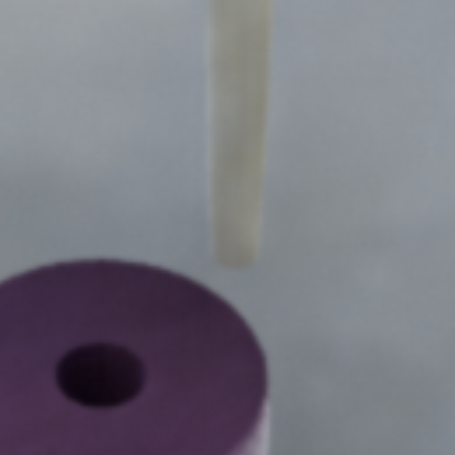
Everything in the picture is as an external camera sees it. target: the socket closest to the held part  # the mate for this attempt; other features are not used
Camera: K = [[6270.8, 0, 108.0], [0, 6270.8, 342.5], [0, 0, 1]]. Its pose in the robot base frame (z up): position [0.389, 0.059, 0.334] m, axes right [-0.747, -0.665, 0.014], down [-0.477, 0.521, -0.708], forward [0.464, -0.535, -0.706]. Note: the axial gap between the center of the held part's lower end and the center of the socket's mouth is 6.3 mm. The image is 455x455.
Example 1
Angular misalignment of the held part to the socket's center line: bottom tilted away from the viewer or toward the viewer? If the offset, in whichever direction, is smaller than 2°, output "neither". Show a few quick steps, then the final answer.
If it were straight, the held part would be seen about 46° from end-on
It's seen about 45° from end-on
Its top leans 46 - 45 = 1° toward the viewer, so its bottom points away from the viewer
=> neither

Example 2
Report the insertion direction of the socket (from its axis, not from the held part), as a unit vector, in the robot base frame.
[0.00, 0.00, -1.00]

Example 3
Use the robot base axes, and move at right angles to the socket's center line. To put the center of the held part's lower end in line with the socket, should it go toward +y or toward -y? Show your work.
Move to the right ≈ -8.6 mm, along [-0.76, -0.64, 0.00]
Move away from the viewer ≈ -5.2 mm, along [0.64, -0.76, 0.00]
y: -8.6 × -0.64 + -5.2 × -0.76 = 9.5 mm
=> +y

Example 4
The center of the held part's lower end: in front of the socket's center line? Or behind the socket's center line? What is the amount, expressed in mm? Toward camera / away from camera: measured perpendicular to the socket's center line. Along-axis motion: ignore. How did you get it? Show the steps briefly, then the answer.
Bottom at (234, 256), socket at (100, 375)
Gap along the axis ≈ 6.3 mm
Pushed straight in, it lands at (231, 323)
Its miss has a component of 55.2 px away from the viewer
Scale that way ≈ 10.58 px/mm
Offset = 55.2 / 10.58 = 5.2 mm
=> behind, 5.2 mm

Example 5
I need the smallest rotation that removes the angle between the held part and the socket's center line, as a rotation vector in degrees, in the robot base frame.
[1, 0, 0]

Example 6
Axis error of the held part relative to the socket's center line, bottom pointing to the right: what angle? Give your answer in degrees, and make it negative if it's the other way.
1

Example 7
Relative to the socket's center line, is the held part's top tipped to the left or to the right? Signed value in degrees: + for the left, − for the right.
1

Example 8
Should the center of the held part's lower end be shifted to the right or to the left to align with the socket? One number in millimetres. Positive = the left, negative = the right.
8.6

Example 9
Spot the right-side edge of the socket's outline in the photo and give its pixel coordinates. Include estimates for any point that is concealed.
(146, 376)

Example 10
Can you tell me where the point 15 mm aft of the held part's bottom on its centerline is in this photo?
(237, 92)

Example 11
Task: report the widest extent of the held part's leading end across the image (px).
51 px

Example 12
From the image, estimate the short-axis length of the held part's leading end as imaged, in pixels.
36 px

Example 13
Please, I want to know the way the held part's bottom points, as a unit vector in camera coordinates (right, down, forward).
[0.00, 0.69, 0.72]

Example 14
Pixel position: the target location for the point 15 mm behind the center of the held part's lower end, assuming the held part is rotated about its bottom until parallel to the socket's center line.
(240, 89)

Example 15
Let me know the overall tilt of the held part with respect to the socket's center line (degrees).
1°
